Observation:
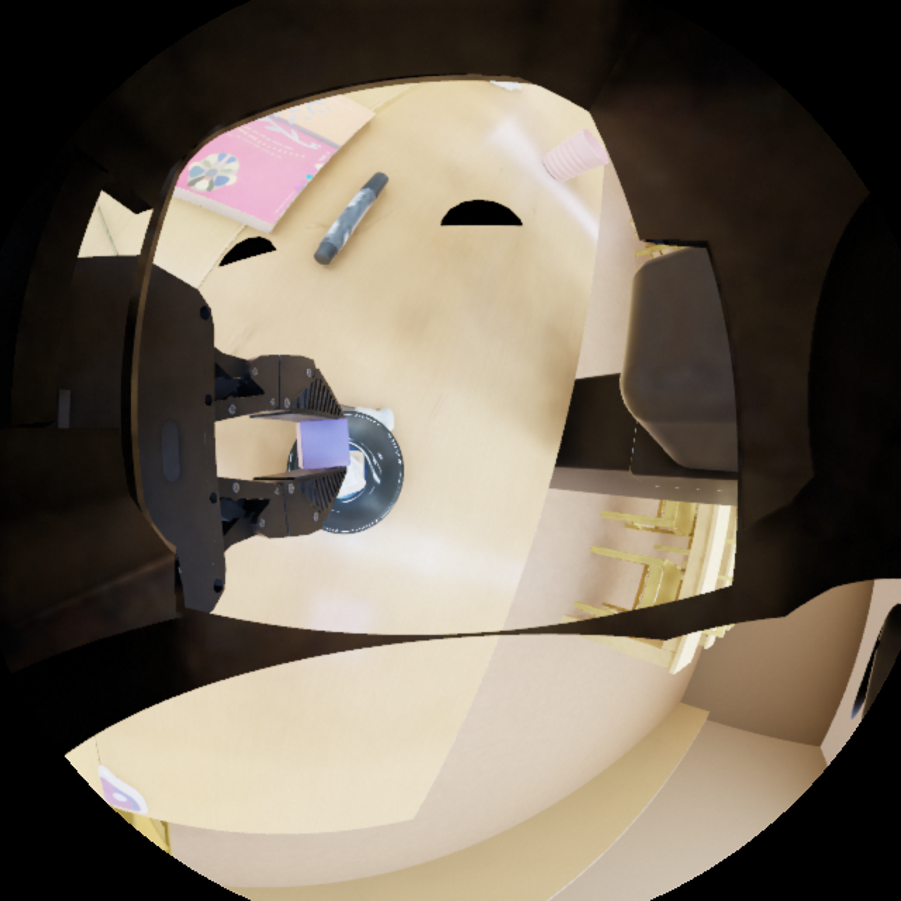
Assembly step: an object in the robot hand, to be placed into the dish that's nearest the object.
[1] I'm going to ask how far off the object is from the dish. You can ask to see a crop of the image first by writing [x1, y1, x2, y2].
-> [140, 240, 490, 590]
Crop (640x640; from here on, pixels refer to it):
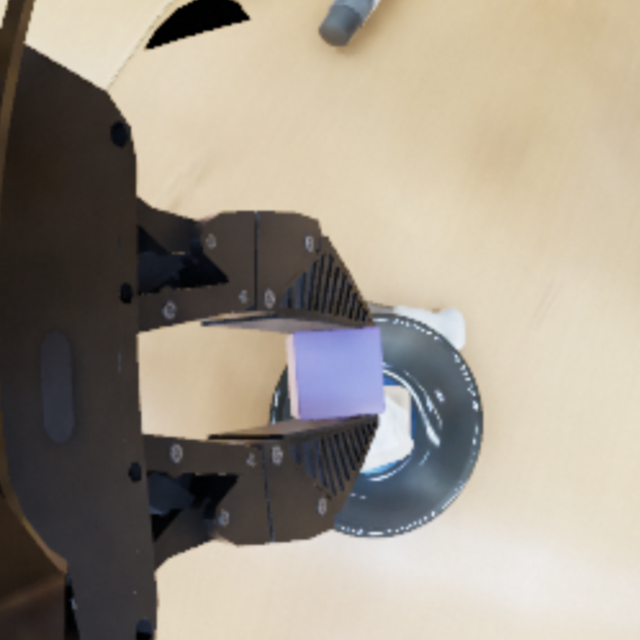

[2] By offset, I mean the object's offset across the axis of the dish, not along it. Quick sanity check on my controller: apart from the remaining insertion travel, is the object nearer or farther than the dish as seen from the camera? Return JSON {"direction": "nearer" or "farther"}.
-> {"direction": "nearer"}

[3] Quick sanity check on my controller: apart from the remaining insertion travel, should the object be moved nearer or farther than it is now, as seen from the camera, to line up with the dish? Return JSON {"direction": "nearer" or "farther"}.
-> {"direction": "farther"}

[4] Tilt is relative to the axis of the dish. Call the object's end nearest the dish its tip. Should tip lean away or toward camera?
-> toward

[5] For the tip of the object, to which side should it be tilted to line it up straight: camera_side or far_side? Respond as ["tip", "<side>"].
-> ["tip", "camera_side"]

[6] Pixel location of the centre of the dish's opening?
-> [383, 427]

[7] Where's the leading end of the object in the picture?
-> [327, 374]

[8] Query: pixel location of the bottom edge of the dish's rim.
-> [372, 529]

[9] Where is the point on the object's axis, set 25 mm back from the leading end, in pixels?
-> [338, 373]

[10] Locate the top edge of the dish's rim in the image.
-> [396, 325]

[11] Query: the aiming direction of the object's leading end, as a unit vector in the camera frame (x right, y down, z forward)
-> [-0.51, -0.01, 0.86]

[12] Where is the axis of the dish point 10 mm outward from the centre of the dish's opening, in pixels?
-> [390, 429]

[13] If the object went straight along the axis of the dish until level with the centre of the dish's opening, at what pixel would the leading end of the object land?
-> [316, 374]

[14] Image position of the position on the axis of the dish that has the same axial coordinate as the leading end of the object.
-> [399, 431]

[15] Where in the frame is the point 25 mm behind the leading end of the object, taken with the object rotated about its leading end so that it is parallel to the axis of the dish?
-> [344, 373]
